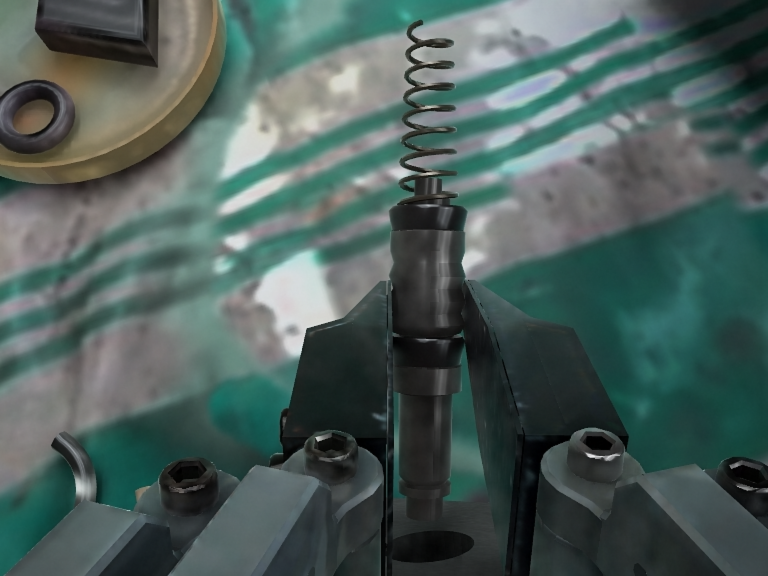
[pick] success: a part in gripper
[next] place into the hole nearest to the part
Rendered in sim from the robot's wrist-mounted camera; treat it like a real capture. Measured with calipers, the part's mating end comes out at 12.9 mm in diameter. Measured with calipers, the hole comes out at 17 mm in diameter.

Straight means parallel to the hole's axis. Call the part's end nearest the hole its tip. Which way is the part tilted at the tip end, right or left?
Left

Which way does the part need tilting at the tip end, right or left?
Right

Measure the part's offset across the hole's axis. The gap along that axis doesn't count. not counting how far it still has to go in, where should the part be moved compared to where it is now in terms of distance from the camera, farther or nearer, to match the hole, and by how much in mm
farther, 1.7 mm

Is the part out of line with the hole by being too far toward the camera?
Yes

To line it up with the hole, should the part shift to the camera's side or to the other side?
the other side

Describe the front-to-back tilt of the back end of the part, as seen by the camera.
Leaning toward the camera

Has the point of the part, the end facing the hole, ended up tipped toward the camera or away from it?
Away from it

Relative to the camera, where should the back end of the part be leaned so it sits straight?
Away from the camera
